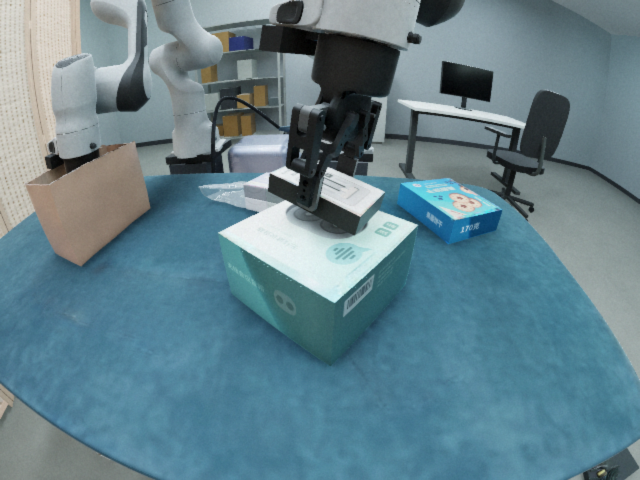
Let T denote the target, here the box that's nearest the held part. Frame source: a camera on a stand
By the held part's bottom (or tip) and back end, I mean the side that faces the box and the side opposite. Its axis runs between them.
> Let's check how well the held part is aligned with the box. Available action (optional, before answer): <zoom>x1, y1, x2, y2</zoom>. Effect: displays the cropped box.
<zoom>90, 30, 480, 420</zoom>
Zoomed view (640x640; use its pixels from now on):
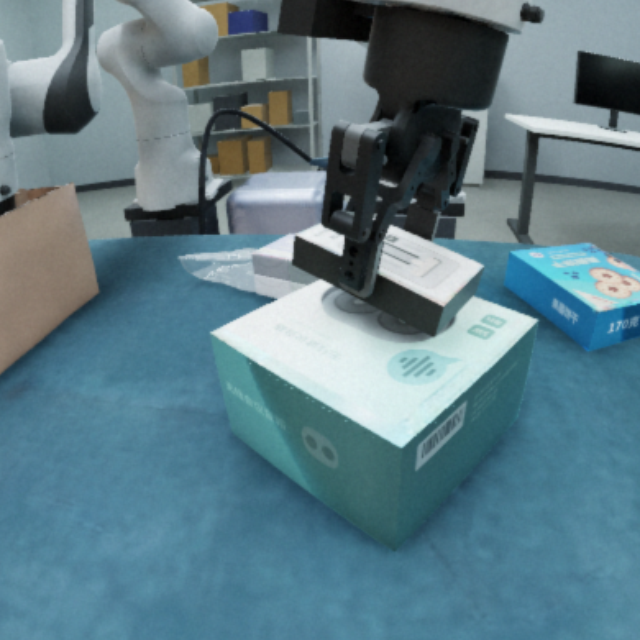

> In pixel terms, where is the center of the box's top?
(378, 324)

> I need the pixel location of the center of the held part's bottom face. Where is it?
(385, 279)

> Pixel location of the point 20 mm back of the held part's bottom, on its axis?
(390, 253)

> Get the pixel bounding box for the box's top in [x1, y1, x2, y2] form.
[207, 258, 540, 449]

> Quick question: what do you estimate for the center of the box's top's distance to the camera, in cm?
31.7 cm

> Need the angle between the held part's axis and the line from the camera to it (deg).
61°

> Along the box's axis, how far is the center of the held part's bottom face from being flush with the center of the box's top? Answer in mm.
23.7 mm

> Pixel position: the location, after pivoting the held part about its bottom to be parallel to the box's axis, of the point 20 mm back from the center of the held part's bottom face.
(385, 251)

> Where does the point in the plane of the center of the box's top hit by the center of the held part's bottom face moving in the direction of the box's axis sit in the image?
(384, 309)

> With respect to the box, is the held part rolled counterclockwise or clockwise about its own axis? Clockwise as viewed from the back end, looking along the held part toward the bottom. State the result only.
counterclockwise

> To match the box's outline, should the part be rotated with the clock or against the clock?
with

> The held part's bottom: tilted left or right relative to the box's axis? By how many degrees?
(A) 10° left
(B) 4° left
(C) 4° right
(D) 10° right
A

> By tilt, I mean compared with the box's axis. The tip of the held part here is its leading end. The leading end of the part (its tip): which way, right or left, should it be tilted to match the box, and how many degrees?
Right, 10°

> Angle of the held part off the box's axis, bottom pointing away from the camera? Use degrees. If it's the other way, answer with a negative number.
5

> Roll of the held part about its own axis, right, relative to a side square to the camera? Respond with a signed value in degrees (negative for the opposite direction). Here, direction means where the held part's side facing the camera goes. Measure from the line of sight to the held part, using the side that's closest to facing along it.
-25

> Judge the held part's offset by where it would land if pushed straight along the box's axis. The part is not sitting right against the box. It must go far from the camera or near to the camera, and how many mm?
Near to the camera, by 20.7 mm.
